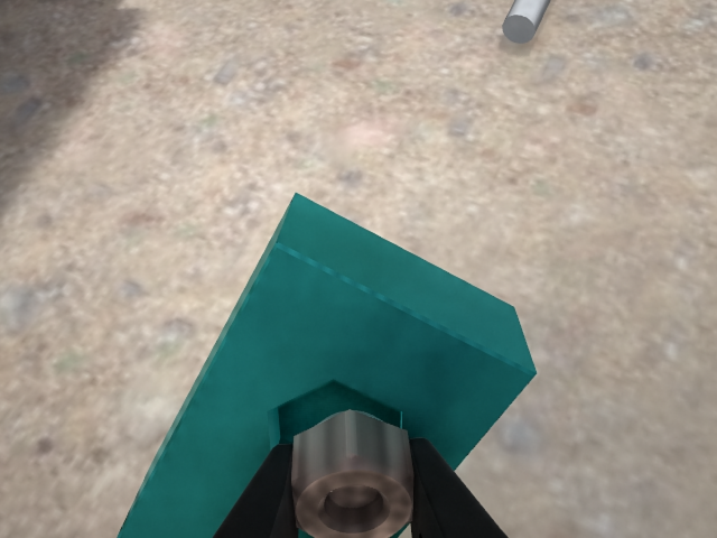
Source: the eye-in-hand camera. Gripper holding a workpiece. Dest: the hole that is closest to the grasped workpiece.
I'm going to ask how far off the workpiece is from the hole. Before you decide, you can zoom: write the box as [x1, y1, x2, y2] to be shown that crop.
[150, 238, 450, 538]
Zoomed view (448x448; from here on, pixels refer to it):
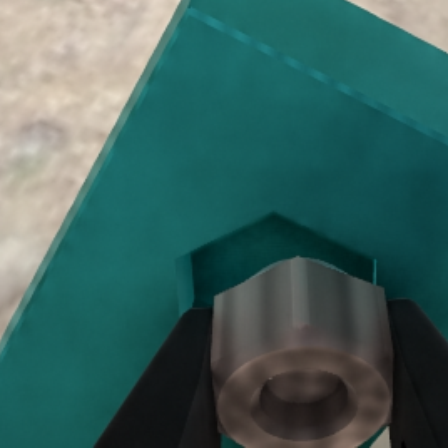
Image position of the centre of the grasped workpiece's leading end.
(299, 297)
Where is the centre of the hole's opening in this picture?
(276, 305)
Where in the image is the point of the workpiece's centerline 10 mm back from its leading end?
(302, 364)
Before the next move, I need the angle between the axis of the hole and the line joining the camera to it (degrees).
42
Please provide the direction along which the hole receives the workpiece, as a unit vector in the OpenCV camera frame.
[0.05, -0.45, 0.89]
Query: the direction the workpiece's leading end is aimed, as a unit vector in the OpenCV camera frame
[-0.04, -0.52, 0.86]
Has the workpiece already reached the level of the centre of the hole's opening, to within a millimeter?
yes
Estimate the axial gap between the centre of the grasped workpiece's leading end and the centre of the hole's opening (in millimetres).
0.8
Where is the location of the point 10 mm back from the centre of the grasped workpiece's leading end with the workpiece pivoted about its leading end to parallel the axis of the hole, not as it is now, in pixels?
(294, 359)
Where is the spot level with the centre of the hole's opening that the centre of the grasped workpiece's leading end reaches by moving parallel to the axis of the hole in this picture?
(299, 293)
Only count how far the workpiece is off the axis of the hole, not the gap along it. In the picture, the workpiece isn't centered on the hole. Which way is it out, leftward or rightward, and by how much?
Rightward, 2.7 mm
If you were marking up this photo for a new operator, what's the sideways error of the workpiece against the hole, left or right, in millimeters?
Right, 2.7 mm
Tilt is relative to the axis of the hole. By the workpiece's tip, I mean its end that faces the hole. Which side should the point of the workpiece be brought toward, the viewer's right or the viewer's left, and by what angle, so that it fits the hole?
The viewer's right, 6°
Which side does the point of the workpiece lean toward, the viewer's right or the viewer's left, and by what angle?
The viewer's left, 6°
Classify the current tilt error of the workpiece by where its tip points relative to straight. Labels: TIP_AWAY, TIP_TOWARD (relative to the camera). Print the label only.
TIP_TOWARD
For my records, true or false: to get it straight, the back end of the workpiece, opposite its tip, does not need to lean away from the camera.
True
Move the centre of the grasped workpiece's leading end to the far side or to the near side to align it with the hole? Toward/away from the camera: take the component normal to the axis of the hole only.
far side
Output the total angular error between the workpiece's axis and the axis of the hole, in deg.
7
